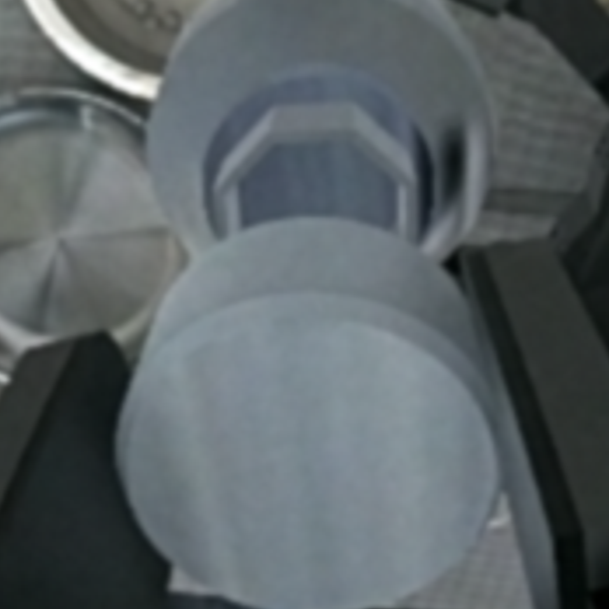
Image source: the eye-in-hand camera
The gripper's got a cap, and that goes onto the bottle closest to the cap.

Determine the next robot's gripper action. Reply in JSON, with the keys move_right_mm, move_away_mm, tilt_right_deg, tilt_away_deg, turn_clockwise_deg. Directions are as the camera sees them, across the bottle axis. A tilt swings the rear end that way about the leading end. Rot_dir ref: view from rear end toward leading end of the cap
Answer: {"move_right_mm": -0.2, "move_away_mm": -2.3, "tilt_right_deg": 1, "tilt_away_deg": 1, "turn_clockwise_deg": 0}
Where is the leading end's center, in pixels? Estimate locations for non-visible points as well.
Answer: (315, 375)
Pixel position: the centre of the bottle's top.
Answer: (317, 226)
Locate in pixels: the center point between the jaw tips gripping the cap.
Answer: (306, 425)
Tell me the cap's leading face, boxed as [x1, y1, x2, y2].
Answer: [148, 216, 484, 508]
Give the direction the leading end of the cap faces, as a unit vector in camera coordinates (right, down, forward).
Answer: [0.00, -0.56, 0.83]
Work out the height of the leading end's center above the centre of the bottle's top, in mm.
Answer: 31.3 mm
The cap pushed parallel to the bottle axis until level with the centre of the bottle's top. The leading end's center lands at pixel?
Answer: (318, 244)
